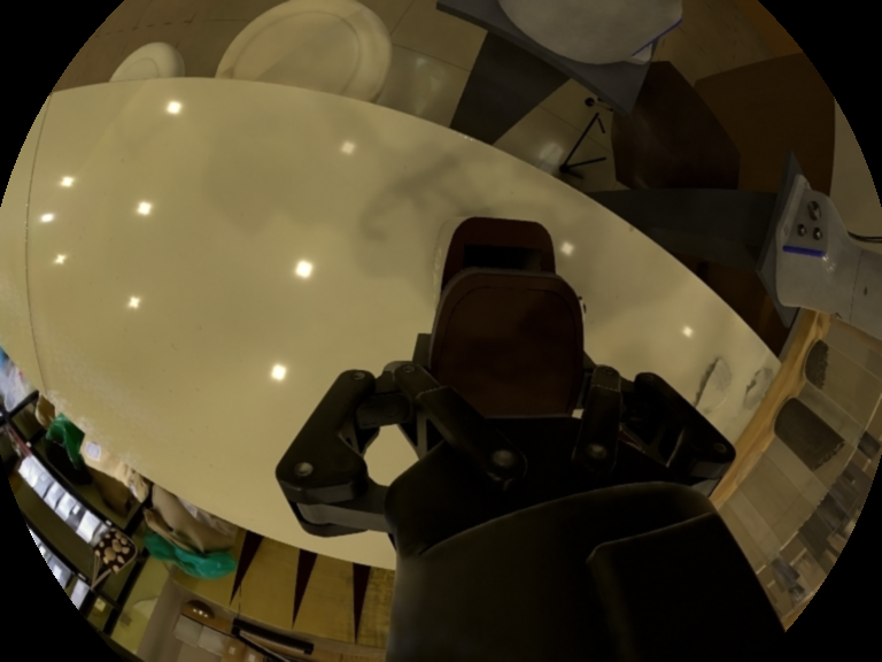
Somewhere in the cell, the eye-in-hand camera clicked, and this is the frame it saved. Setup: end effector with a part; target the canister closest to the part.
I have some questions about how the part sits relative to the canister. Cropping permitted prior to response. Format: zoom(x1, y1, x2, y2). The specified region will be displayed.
zoom(370, 130, 750, 510)
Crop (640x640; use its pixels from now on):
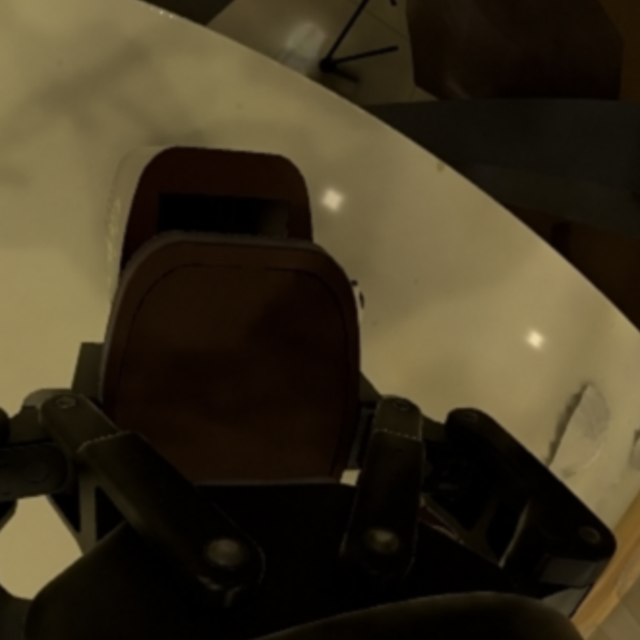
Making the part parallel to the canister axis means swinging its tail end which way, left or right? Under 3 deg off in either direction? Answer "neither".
Right
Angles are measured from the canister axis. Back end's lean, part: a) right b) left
b
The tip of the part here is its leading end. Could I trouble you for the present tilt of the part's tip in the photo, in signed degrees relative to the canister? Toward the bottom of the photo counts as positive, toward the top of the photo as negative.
+6°
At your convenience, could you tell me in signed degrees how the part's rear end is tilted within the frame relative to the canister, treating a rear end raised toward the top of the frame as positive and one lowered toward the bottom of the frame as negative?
+6°
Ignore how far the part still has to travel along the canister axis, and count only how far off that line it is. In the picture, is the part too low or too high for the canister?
It's too low in the picture.
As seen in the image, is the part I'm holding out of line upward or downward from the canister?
downward
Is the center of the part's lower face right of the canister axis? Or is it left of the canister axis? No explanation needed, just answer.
Left
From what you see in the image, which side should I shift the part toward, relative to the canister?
The right
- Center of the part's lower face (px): (225, 414)
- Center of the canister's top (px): (218, 294)
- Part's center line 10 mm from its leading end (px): (231, 428)
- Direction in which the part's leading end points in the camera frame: [0.01, -0.25, 0.97]
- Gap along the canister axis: 35 mm
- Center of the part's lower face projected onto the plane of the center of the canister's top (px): (199, 364)
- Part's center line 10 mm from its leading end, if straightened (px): (234, 432)
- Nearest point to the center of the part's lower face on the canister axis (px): (251, 330)
